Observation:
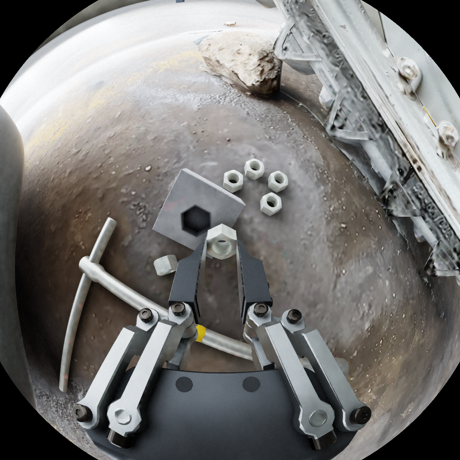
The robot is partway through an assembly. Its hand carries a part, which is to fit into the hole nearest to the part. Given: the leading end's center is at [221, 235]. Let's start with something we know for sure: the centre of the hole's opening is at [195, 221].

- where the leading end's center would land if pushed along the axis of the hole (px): [221, 232]
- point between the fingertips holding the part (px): [221, 237]
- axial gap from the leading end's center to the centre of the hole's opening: 6 mm
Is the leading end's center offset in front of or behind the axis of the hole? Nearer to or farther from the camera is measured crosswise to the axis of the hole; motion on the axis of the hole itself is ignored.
behind
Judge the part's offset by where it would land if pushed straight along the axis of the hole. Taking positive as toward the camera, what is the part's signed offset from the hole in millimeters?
-9 mm
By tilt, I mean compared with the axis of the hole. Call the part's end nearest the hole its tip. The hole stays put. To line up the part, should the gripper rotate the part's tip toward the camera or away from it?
Rotate the tip 13° away from the camera.
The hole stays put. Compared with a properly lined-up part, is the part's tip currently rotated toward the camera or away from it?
The tip is rotated 13° toward the camera.
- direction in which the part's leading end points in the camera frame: [-0.03, -0.55, 0.83]
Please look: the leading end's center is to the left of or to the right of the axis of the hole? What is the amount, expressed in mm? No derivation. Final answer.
right, 19 mm
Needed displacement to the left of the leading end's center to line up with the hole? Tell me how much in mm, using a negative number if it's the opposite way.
+19
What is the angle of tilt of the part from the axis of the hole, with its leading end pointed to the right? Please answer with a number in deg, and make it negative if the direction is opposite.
+3
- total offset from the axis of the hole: 21 mm
